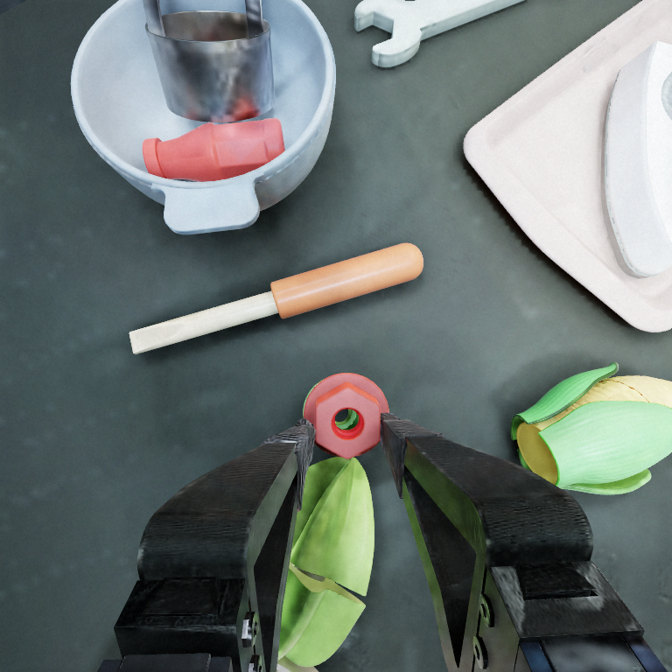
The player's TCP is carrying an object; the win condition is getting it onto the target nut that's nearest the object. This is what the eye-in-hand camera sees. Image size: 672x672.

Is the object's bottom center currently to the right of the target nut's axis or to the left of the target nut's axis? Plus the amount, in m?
Right, 0.0031 m
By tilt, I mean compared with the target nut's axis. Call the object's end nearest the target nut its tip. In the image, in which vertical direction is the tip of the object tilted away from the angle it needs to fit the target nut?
Up
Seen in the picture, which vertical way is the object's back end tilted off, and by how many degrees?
Down, 16°
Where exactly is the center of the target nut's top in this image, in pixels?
(339, 411)
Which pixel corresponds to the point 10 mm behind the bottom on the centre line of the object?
(347, 421)
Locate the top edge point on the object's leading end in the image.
(346, 372)
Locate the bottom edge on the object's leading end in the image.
(346, 456)
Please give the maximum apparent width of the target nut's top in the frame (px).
74 px
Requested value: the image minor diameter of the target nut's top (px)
72 px
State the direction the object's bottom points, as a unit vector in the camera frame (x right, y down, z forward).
[-0.02, -0.06, 1.00]
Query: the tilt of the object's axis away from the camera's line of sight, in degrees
16°
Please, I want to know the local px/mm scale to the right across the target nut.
2.1
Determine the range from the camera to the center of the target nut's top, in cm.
18.4 cm
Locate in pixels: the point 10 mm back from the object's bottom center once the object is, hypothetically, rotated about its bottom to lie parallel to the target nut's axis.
(346, 414)
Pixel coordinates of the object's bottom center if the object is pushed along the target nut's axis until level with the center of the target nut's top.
(345, 415)
